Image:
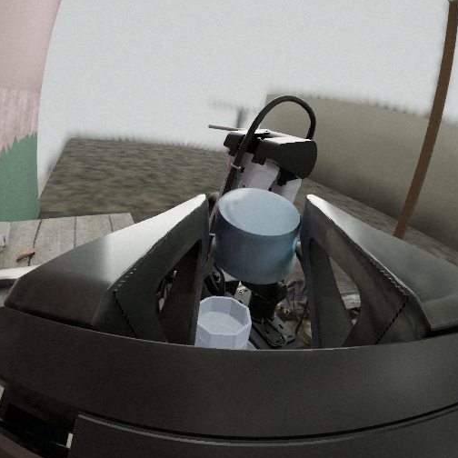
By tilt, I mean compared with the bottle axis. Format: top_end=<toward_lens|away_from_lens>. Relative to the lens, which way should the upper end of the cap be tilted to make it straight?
top_end=away_from_lens
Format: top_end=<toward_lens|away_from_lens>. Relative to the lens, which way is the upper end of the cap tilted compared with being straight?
top_end=toward_lens
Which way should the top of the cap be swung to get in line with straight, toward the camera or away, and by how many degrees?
Away from the camera, 15°
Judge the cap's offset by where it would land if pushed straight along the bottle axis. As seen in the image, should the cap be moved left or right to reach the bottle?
Left
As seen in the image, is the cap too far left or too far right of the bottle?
Too far right
